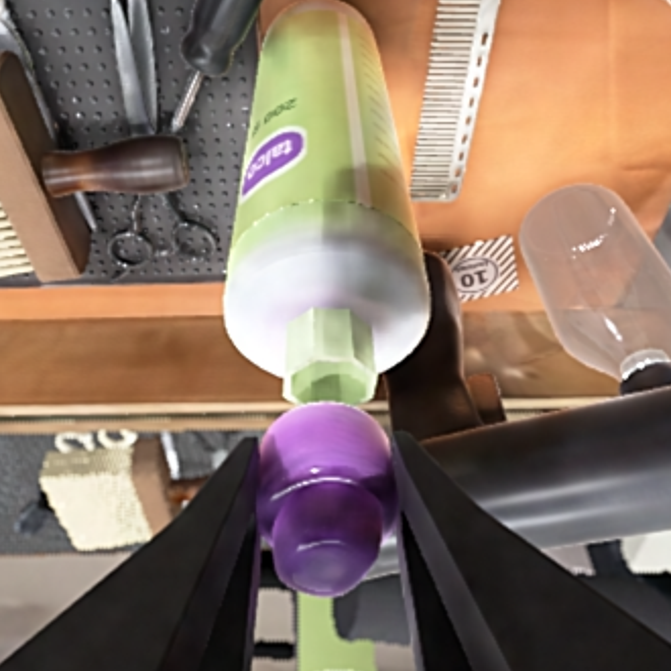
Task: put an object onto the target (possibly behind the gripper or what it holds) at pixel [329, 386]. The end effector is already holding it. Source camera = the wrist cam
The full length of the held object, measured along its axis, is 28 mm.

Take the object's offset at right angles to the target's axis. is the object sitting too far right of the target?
no
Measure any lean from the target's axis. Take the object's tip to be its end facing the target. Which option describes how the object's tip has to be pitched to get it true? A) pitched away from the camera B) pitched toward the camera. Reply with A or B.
B
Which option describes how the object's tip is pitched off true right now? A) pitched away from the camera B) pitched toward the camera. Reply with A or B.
A
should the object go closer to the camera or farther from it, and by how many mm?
closer to the camera, 1.7 mm
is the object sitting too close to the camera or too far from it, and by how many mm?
too far from the camera, 1.7 mm
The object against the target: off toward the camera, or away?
away
